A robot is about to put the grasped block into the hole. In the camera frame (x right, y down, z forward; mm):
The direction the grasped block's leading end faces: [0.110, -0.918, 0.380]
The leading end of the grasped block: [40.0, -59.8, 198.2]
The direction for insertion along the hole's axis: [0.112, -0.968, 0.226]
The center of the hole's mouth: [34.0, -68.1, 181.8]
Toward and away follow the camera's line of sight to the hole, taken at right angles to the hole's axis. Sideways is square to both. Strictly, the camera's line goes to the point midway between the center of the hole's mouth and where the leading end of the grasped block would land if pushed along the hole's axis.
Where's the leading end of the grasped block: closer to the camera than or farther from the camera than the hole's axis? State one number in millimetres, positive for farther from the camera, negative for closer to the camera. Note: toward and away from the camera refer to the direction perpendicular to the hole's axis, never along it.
18.6
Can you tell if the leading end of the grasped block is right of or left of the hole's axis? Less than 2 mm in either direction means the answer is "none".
right
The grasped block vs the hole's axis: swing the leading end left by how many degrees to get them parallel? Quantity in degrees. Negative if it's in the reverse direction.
-1.4
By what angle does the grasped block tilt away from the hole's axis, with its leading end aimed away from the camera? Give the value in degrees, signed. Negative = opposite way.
9.1
